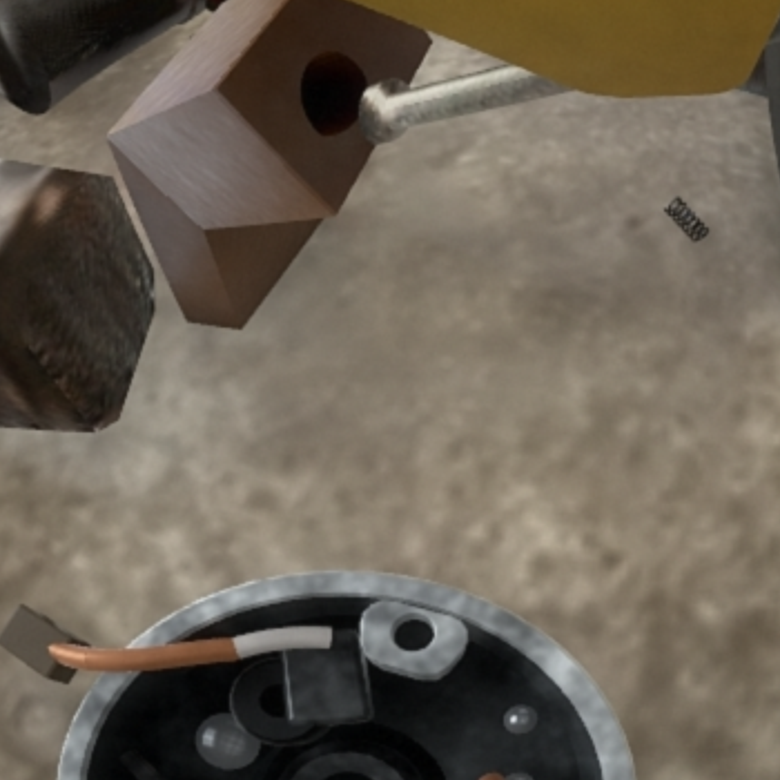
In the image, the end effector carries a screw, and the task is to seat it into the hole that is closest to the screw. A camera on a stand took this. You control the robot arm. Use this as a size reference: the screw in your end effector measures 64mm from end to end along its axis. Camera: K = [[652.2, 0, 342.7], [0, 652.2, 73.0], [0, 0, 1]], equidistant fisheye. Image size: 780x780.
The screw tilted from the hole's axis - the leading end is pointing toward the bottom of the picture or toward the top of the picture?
up

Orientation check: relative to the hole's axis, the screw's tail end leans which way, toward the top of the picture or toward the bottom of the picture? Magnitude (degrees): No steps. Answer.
2° down

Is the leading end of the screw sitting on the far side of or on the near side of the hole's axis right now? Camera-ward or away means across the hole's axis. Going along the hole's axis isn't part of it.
far side

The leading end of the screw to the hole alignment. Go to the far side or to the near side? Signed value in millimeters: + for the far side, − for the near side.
-4

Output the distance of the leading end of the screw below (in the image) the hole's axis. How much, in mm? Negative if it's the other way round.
4

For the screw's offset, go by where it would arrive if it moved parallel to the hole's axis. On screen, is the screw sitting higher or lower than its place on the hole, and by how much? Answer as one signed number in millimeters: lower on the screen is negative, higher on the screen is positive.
-4 mm
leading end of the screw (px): (378, 111)
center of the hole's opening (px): (333, 91)
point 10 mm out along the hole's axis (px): (386, 73)
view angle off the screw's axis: 46°
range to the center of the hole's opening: 8.6 cm
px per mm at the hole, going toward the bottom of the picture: 7.6
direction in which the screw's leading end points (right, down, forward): [-0.66, 0.20, 0.72]
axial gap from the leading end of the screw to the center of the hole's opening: 3 mm
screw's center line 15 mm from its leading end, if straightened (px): (467, 86)
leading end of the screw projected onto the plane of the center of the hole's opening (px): (361, 116)
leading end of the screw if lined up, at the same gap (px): (349, 86)
